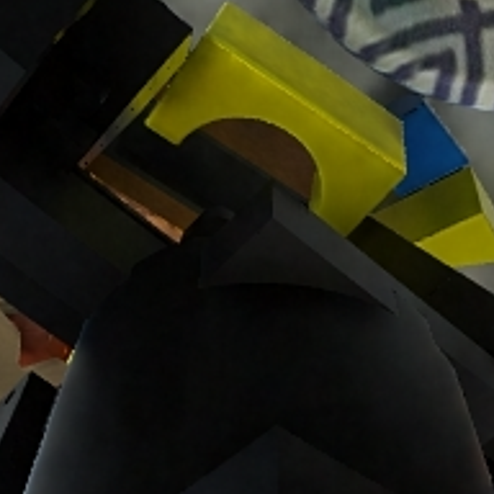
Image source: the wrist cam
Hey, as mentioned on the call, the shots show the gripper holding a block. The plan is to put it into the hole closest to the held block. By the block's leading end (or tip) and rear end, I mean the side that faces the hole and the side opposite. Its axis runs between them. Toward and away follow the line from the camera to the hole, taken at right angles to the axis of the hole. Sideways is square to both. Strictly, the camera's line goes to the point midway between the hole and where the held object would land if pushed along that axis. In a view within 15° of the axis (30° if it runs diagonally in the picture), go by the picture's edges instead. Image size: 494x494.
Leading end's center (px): [250, 161]
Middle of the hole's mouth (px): [222, 183]
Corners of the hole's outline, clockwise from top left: [142, 97], [312, 208], [308, 273], [112, 151]
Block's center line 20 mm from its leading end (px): [292, 110]
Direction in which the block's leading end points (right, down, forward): [-0.55, 0.70, 0.45]
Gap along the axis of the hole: 10.0 mm
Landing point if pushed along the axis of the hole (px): [230, 185]
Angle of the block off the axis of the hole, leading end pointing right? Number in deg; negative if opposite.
1
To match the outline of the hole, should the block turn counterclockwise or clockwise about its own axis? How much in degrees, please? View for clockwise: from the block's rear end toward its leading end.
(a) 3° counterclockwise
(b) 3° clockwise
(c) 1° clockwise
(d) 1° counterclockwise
a
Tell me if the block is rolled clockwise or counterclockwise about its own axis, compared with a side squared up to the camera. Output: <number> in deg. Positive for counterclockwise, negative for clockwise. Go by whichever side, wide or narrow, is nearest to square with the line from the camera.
12
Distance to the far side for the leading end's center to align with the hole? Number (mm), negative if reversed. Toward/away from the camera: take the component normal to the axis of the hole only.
-1.8
